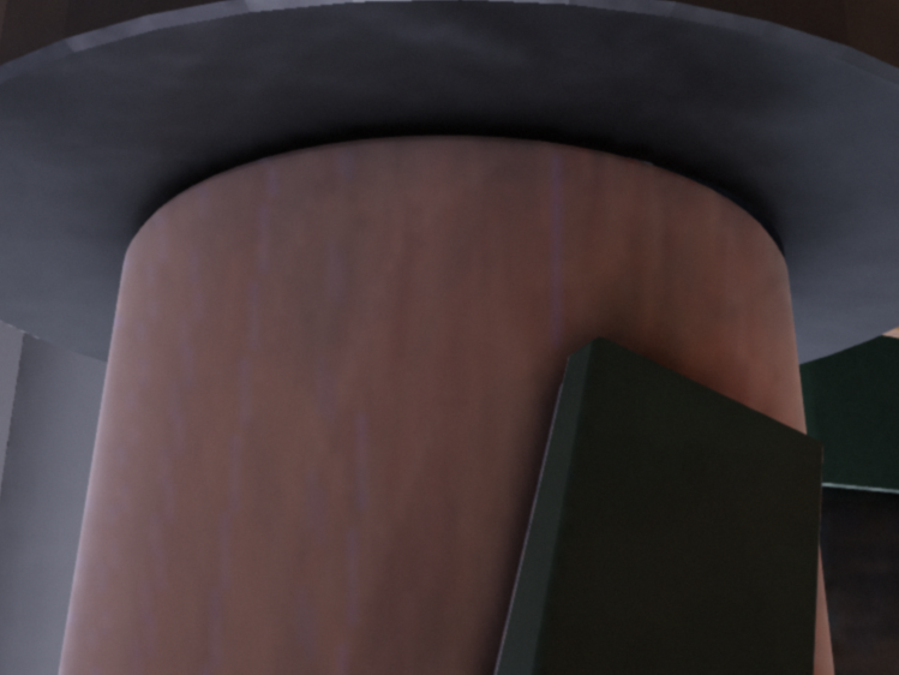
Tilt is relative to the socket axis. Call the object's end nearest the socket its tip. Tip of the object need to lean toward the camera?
Yes

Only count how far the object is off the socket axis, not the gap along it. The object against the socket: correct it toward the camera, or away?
away

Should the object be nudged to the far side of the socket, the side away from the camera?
Yes

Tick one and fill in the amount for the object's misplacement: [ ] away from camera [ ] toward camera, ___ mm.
Toward camera, 6.9 mm
